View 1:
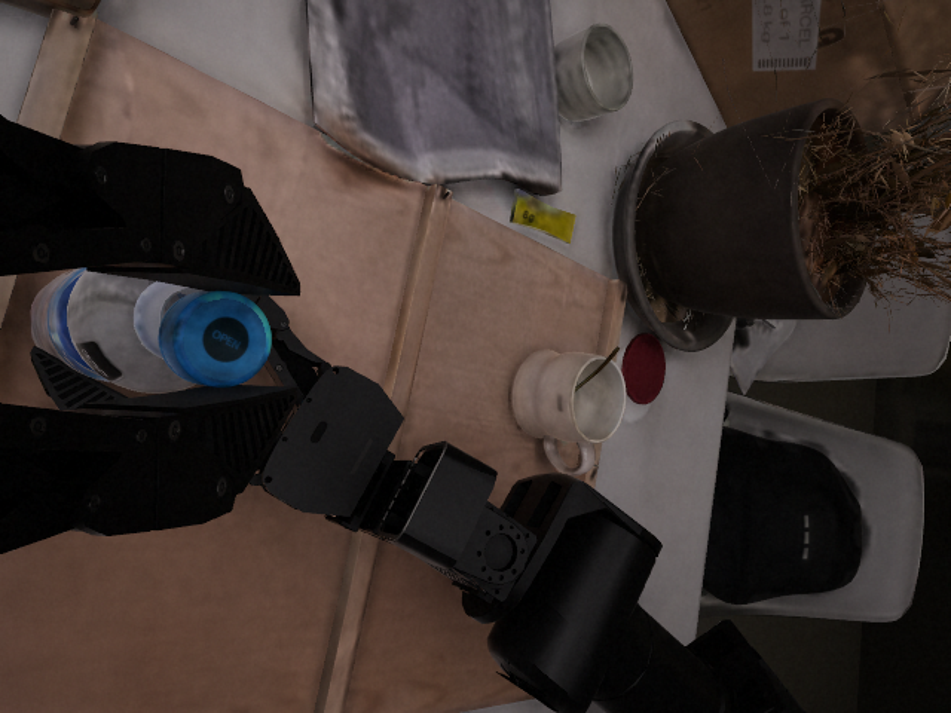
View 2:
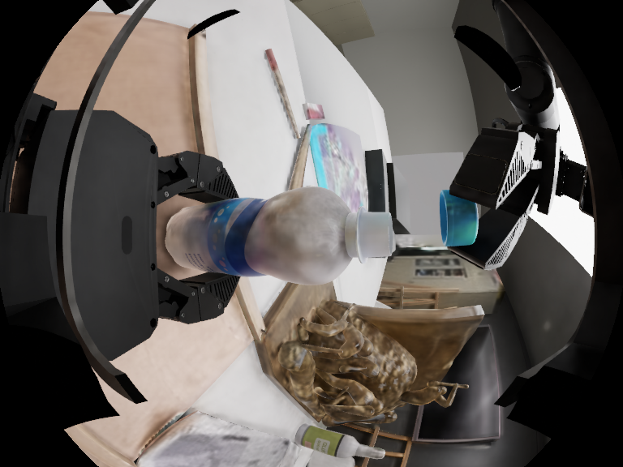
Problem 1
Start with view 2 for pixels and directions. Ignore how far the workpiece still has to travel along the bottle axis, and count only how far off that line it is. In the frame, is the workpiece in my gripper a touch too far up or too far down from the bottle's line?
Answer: up
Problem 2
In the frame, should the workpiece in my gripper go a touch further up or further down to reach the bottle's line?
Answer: down
